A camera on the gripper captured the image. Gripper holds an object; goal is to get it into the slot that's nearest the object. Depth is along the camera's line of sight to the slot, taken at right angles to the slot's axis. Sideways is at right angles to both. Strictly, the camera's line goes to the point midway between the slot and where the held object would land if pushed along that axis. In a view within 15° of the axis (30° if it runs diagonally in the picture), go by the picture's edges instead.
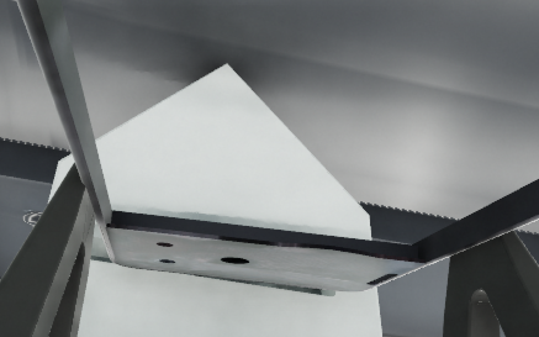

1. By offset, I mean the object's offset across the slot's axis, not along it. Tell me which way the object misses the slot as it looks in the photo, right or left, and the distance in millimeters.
Right, 7 millimeters
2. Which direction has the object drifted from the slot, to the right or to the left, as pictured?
It has drifted to the right.
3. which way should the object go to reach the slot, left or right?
left
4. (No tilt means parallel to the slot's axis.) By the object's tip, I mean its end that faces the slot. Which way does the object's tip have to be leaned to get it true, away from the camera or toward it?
Toward
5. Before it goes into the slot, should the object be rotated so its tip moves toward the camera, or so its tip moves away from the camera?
It should be rotated so its tip moves toward the camera.
